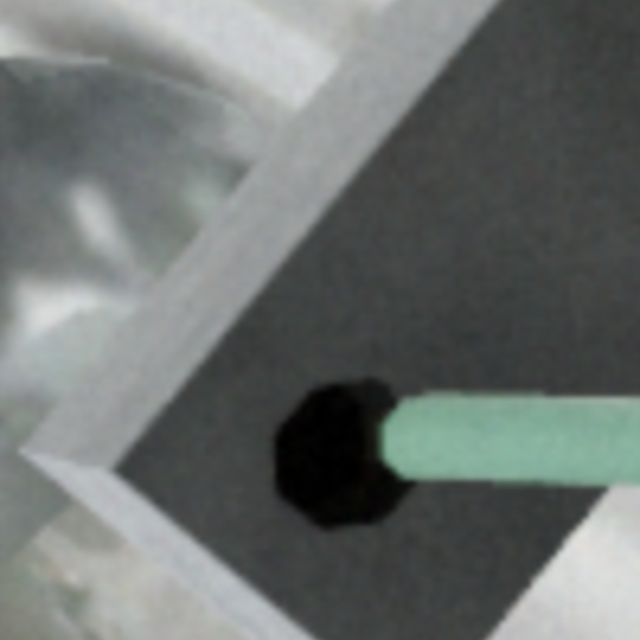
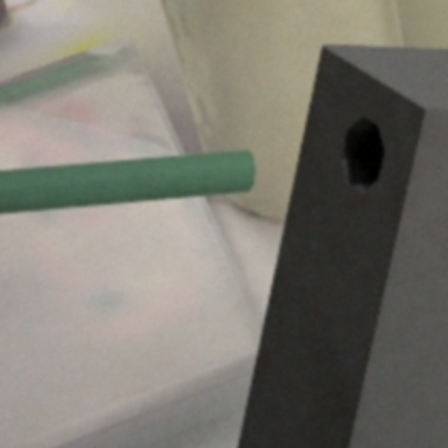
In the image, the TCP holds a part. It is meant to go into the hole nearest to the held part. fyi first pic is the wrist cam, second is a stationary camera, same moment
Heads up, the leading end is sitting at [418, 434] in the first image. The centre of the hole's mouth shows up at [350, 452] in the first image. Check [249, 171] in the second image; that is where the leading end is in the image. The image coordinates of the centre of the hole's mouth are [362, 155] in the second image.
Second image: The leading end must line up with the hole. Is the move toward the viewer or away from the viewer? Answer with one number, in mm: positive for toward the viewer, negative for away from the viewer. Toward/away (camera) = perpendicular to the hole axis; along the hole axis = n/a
+0.2

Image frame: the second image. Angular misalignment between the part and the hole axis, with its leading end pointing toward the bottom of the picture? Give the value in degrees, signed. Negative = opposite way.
-3

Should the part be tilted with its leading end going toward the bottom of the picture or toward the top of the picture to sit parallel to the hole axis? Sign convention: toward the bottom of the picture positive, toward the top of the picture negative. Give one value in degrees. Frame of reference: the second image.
+3

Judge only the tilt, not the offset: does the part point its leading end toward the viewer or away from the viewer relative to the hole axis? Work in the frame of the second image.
toward

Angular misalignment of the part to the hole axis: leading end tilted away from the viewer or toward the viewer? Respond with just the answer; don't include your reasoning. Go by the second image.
toward
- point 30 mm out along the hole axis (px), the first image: [456, 469]
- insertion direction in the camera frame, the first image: [-0.23, -0.04, 0.97]
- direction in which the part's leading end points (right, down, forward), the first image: [-0.37, -0.02, 0.93]
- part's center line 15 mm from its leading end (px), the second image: [133, 180]
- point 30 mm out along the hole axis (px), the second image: [155, 158]
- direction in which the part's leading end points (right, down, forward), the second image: [0.83, -0.04, 0.56]
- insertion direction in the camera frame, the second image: [0.75, 0.03, 0.67]
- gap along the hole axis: 16.9 mm
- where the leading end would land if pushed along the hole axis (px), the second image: [361, 169]
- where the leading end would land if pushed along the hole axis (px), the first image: [360, 426]
